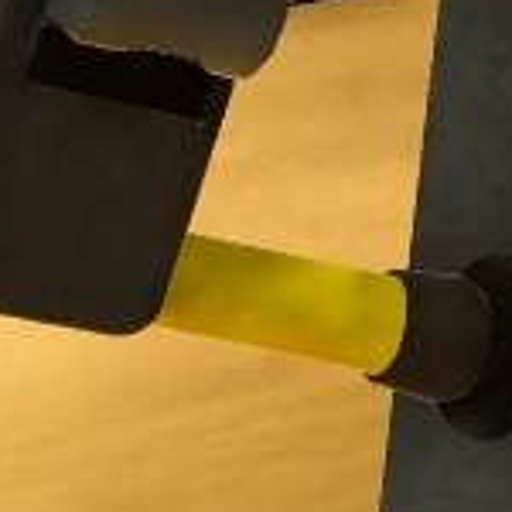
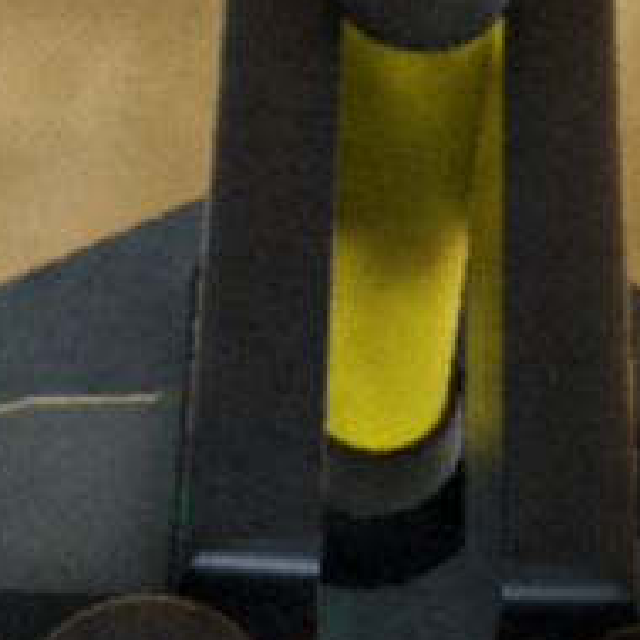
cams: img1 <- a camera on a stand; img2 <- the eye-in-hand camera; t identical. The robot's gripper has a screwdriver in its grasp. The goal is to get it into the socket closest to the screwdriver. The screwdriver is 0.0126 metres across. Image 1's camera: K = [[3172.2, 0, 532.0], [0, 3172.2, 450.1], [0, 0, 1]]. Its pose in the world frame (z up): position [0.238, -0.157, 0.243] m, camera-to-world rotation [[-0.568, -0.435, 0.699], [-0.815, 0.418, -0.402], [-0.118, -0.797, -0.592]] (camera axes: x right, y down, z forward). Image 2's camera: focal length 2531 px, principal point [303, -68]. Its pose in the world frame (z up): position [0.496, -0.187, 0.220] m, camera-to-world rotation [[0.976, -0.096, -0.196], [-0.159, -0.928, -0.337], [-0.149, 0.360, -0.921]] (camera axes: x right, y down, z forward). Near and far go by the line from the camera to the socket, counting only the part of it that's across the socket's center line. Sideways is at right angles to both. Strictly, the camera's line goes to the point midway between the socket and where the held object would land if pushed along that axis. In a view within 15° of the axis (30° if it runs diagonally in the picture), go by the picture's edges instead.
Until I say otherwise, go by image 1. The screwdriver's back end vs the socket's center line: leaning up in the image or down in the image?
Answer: up

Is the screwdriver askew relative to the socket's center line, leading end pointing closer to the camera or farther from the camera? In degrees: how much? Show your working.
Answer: Leading end at [465, 342]
20 mm back along its center line: [279, 303]
If it were straight, that would be at [302, 317]
The difference has a component of 30.4 px farther from the camera
At about 6.41 px/mm, that's 30.4 / 6.41 = 4.7 mm
Its back end leans asin(4.7 / 20) = 14° that way, so its leading end points closer to the camera
=> closer, 14°

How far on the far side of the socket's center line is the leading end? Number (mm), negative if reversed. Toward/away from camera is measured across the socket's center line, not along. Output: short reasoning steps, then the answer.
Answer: Image 1: leading end at [465, 342], socket at [490, 347]
Image 2: leading end at [369, 442], socket at [371, 461]
Let g be the gap along the axis, d the offset away from image 1's camera, and s the offset downward in image 1
s ≈ 0.0 mm
In image 1 it looks 2.6 mm out along the axis: 0.76 g + 0.65 d = 2.6
In image 2 it looks 0.5 mm across the axis (right is positive): 0.99 d + 0.11 s = 0.5
Solving: g = 3.0 mm, d = 0.5 mm
=> 0.5
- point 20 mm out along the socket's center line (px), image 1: [330, 322]
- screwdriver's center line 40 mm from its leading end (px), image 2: [403, 134]
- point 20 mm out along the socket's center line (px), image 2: [310, 335]
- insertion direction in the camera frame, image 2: [0.22, 0.57, 0.79]
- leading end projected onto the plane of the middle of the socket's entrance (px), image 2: [377, 460]
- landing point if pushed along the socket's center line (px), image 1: [487, 346]

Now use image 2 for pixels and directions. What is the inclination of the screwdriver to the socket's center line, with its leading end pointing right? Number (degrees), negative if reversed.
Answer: -13

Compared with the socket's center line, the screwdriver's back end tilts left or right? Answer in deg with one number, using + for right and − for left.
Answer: 13
